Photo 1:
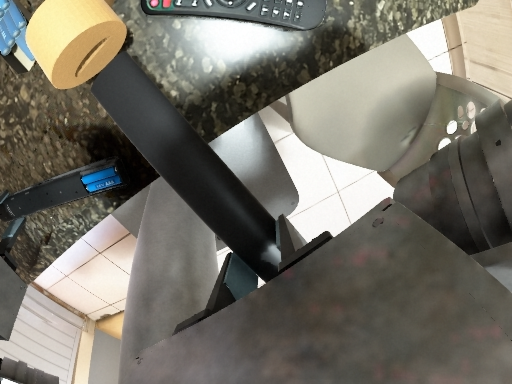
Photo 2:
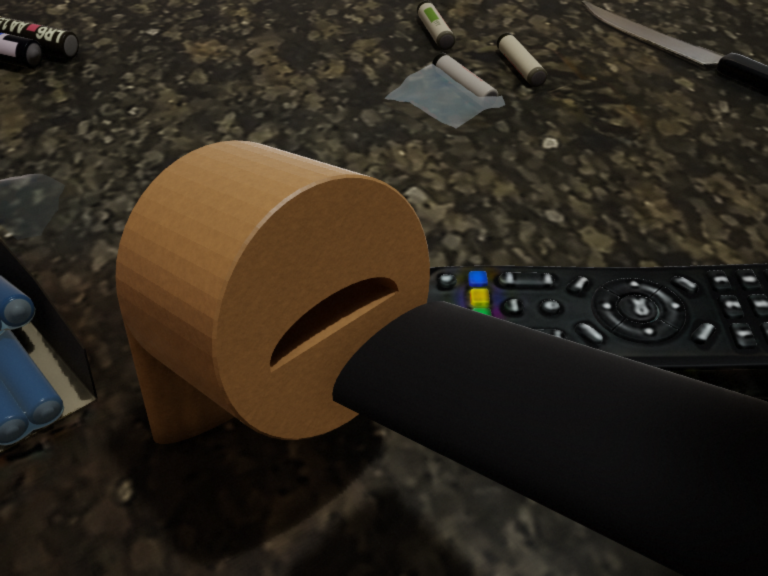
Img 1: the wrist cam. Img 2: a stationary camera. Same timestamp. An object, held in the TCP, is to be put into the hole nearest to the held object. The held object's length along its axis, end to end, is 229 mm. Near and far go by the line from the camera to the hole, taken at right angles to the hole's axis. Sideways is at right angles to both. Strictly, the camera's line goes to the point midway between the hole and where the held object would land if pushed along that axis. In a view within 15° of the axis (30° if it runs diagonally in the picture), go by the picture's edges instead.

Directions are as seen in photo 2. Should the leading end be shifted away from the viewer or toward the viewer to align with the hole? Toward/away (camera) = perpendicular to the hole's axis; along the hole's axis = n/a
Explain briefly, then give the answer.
Photo 2: leading end at [393, 338], hole at [335, 312]
Photo 1: leading end at [104, 71], hole at [89, 56]
Let g be the gap along the axis, d the offset away from photo 2's camera, and s the offset downward in photo 2
s ≈ -0.7 mm
In photo 2 it looks 13.8 mm out along the axis: 0.71 g + 0.7 d = 13.8
In photo 1 it looks 1.6 mm across the axis (right is positive): 0.9 d - 0.44 s = 1.6
Solving: g = 18.0 mm, d = 1.4 mm
Answer: toward
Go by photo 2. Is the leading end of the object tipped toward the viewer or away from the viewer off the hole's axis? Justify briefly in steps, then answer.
If it were straight, the object would be seen about 50° from end-on
It's seen about 49° from end-on
Its rear end leans 50 - 49 = 1° toward the viewer, so its leading end points away from the viewer
Answer: away
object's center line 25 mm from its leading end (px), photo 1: [124, 95]
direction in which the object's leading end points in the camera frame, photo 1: [-0.64, -0.73, -0.23]
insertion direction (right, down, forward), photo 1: [-0.61, -0.73, -0.31]
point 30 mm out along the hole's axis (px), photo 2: [428, 359]
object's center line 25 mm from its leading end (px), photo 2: [483, 371]
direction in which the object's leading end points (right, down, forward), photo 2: [-0.70, -0.21, 0.69]
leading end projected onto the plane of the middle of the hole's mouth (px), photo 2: [340, 311]
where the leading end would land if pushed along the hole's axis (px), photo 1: [91, 54]
